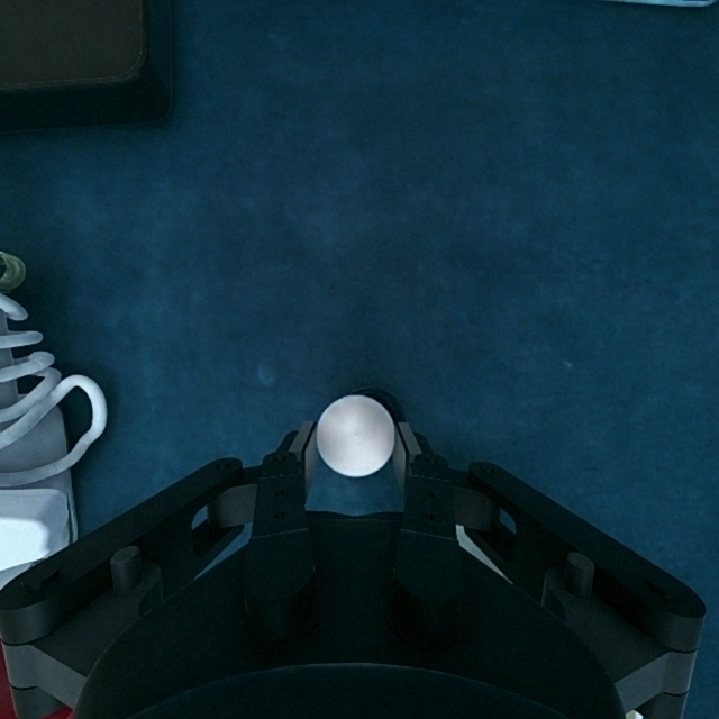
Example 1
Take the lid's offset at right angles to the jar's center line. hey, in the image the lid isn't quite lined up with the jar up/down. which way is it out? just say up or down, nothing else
down

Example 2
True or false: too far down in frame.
True

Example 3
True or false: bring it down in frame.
False

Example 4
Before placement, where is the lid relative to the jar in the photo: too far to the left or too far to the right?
It's too far to the left.

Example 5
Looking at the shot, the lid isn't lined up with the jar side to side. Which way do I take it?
Right

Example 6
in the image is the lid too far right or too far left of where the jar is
too far left
